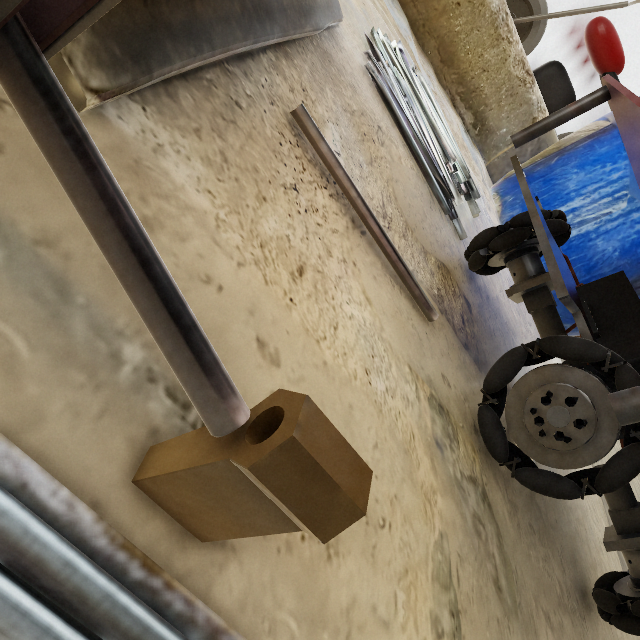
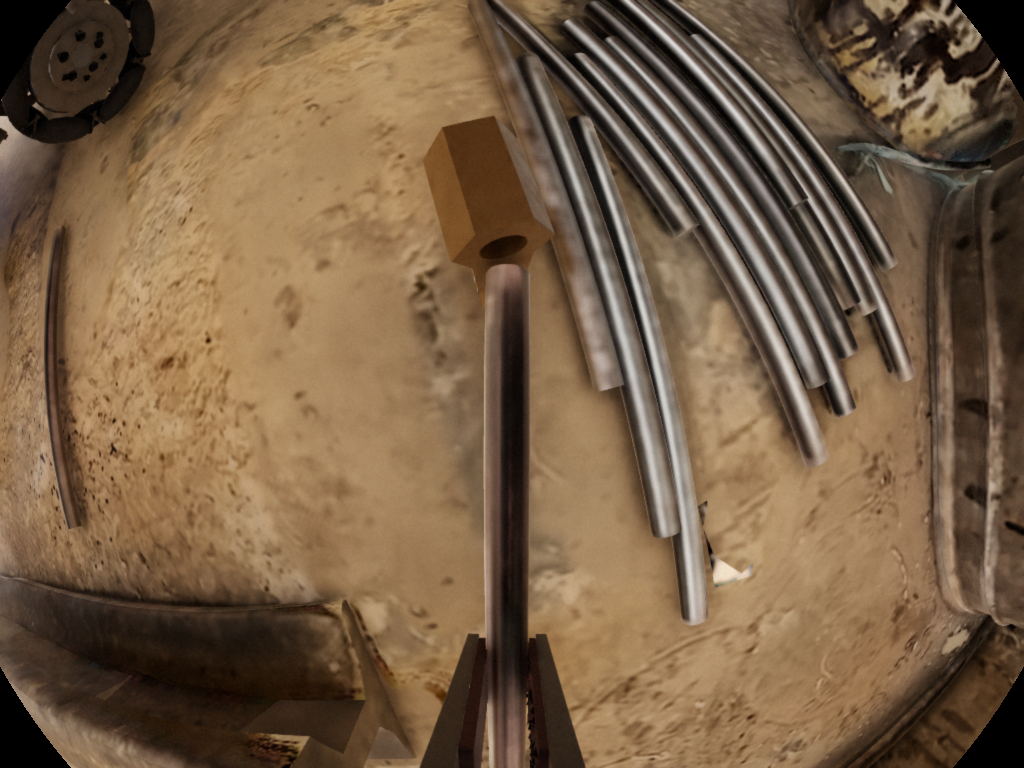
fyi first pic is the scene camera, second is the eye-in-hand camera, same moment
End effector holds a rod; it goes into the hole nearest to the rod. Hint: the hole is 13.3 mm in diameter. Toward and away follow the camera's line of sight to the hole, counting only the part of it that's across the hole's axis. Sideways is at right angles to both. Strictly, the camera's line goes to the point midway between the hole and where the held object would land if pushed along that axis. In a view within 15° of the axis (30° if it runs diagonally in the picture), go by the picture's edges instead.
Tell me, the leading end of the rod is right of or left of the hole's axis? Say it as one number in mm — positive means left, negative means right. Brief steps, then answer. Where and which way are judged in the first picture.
Leading end at (232, 425), hole at (264, 424)
Gap along the axis ≈ 3.4 mm
Pushed straight in, it lands at (240, 433)
Its miss has a component of 23.6 px left
Scale that way ≈ 3.71 px/mm
Offset = 23.6 / 3.71 = 6.4 mm
Final answer: +6.4

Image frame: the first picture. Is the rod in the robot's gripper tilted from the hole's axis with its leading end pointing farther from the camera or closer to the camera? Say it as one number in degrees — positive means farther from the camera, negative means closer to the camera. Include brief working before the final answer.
If it were straight, the rod would be seen about 63° from end-on
It's seen about 75° from end-on
Its tail end leans 75 - 63 = 12° farther from the camera, so its leading end points closer to the camera
Final answer: -12

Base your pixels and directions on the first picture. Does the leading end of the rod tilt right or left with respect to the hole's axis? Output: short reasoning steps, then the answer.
Leading end at (232, 425)
50 mm back along its center line: (138, 266)
If it were straight, that would be at (101, 291)
The difference has a component of 45.0 px right
At about 4.11 px/mm, that's 45.0 / 4.11 = 10.9 mm
Its tail end leans asin(10.9 / 50) = 13° that way, so its leading end points left
Final answer: Left

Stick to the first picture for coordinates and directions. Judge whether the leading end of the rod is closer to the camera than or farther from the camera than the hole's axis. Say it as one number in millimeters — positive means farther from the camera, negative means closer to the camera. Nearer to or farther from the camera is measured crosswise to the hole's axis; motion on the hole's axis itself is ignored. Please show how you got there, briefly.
The first picture: leading end at (232, 425), hole at (264, 424)
The second picture: leading end at (507, 270), hole at (503, 247)
Let g be the gap along the axis, d the offset away from the first picture's camera, and s the offset to the right in the first picture
s ≈ -6.4 mm
In the first picture it looks 6.1 mm out along the axis: 0.87 g + 0.49 d + 0.01 s = 6.1
In the second picture it looks -1.0 mm across the axis (right is positive): -0.77 d - 0.64 s = -1.0
Solving: g = 3.4 mm, d = 6.6 mm
Final answer: +6.6
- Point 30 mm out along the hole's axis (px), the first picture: (192, 347)
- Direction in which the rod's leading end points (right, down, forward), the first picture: [0.46, 0.87, 0.17]
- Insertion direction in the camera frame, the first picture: [0.55, 0.73, 0.41]
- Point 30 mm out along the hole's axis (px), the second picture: (537, 355)
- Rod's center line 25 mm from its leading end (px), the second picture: (507, 357)
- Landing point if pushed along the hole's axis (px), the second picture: (504, 260)

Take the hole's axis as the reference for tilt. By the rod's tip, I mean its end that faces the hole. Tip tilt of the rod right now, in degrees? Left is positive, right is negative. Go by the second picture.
-17°

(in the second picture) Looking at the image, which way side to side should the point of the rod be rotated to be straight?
Left

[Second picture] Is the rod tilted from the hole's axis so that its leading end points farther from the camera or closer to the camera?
Farther

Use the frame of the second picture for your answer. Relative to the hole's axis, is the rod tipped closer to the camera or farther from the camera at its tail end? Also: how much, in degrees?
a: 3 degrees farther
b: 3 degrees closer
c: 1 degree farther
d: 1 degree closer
b
